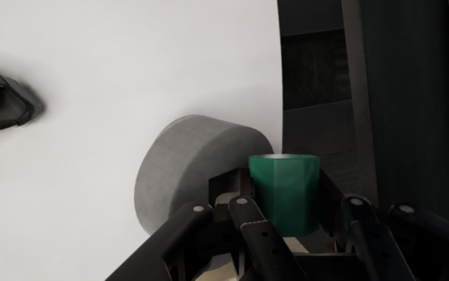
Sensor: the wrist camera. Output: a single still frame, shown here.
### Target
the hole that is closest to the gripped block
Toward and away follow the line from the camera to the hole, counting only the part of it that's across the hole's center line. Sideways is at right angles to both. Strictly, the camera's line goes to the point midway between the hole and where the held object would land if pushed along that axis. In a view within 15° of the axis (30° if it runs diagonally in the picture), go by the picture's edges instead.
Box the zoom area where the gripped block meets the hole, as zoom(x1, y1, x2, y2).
zoom(170, 100, 350, 280)
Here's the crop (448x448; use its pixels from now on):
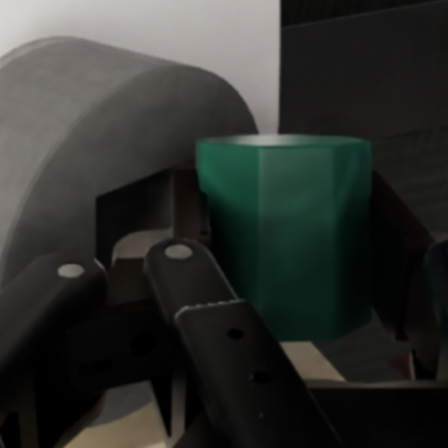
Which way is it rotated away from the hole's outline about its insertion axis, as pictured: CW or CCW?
CW
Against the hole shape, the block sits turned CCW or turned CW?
CW
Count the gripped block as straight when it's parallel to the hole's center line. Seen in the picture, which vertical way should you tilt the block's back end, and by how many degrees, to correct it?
Down, 11°
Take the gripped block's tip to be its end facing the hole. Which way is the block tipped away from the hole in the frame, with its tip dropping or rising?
dropping
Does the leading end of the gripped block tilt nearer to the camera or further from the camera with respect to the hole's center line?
further
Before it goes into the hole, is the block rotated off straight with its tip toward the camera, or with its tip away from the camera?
It's rotated with its tip away from the camera.
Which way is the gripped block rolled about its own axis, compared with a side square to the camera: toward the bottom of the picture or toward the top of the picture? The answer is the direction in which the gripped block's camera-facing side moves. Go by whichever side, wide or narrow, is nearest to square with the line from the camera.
down
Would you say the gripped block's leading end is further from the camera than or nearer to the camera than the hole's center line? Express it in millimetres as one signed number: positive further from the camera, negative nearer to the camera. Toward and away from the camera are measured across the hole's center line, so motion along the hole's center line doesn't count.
4.3
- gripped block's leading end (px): (215, 217)
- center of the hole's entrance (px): (155, 249)
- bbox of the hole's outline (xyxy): [94, 151, 209, 355]
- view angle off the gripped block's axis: 51 degrees
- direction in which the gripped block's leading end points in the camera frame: [-0.69, 0.01, 0.72]
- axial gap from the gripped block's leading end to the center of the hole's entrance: 9.7 mm
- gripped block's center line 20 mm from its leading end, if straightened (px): (284, 247)
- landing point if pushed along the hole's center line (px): (186, 204)
